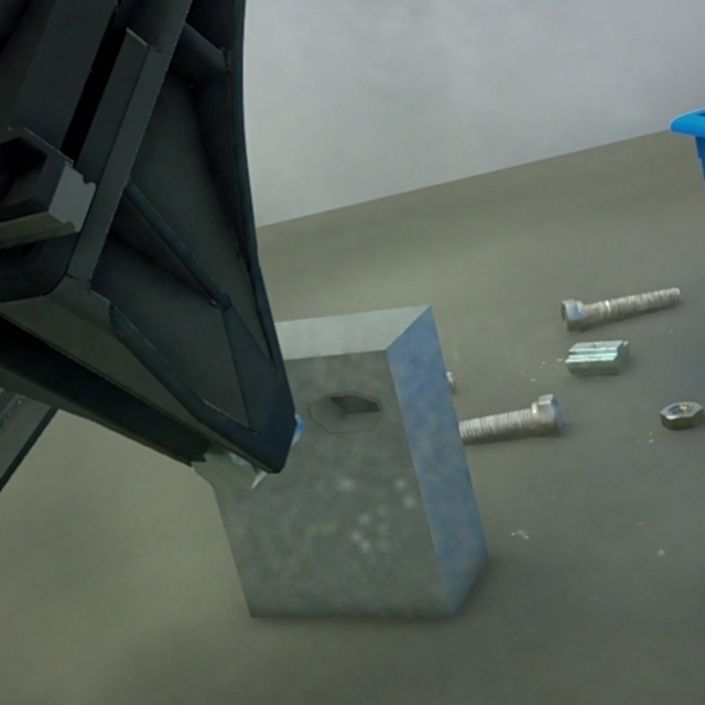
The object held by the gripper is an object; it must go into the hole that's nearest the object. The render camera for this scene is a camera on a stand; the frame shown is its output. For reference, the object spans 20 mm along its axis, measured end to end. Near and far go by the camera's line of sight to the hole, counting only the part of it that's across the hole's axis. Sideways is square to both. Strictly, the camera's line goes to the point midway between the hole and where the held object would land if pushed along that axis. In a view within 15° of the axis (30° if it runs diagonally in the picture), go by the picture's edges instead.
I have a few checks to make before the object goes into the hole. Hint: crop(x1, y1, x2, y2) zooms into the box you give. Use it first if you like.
crop(160, 260, 420, 520)
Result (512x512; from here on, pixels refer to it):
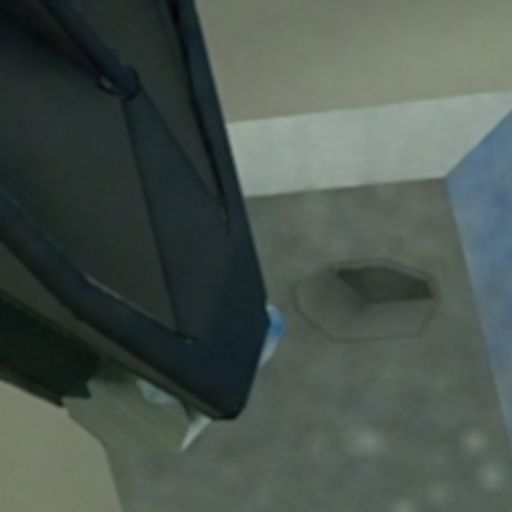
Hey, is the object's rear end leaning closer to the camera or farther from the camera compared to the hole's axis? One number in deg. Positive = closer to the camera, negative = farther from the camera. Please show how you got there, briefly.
Leading end at (222, 319)
10 mm back along its center line: (175, 368)
If it were straight, that would be at (184, 354)
The difference has a component of 18.8 px farther from the camera
At about 6.97 px/mm, that's 18.8 / 6.97 = 2.7 mm
Its rear end leans asin(2.7 / 10) = 16° that way, so its leading end points closer to the camera
So: -16
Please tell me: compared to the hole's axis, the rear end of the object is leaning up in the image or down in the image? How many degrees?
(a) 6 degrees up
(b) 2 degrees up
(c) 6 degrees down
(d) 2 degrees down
d
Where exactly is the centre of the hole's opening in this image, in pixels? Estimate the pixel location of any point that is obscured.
(366, 300)
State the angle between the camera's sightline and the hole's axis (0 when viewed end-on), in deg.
34
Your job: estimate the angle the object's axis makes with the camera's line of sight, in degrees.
52
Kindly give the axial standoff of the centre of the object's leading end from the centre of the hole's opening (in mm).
35.9
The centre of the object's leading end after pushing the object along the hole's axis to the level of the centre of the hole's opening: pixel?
(342, 207)
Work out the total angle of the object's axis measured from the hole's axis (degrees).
16
